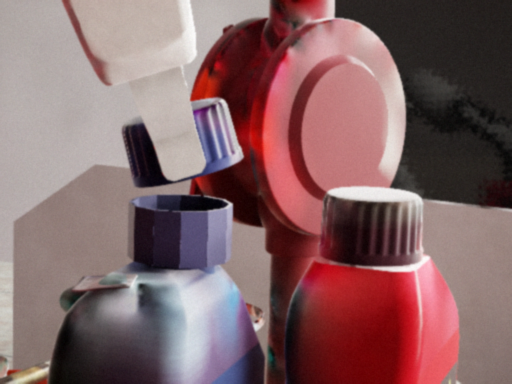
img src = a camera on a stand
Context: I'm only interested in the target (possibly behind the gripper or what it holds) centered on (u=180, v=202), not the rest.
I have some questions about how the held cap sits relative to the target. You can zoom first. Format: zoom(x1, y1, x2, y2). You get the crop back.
zoom(60, 70, 280, 290)
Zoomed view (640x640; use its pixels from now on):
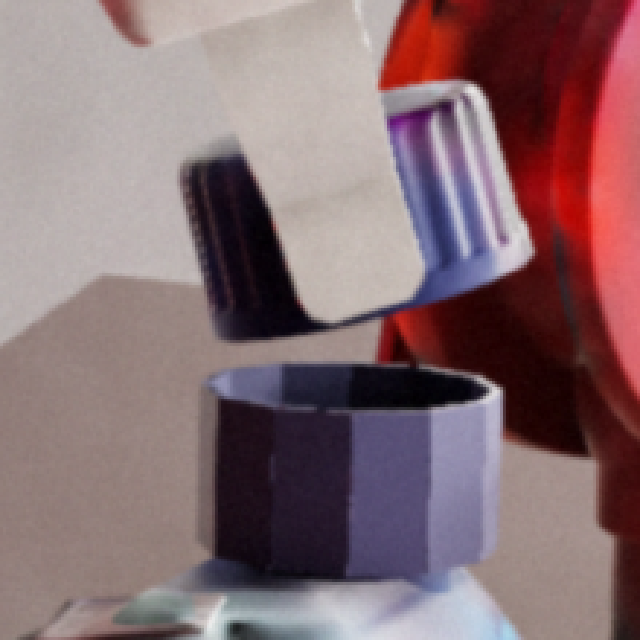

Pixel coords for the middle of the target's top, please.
(351, 386)

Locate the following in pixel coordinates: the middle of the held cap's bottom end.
(373, 293)

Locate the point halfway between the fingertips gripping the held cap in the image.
(367, 281)

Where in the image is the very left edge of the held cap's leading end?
(212, 333)

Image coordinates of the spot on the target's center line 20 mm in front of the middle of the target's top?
(355, 245)

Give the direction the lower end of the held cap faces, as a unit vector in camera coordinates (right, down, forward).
[0.24, 0.95, 0.18]

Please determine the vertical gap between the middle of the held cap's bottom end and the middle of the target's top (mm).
10.2

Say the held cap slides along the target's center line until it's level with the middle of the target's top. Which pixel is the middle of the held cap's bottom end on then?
(371, 361)

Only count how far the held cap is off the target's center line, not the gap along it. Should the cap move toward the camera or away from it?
toward

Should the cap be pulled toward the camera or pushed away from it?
pulled

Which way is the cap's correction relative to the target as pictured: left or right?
Left

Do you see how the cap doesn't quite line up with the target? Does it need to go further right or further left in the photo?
It needs to go further left.

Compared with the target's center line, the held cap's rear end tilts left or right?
left
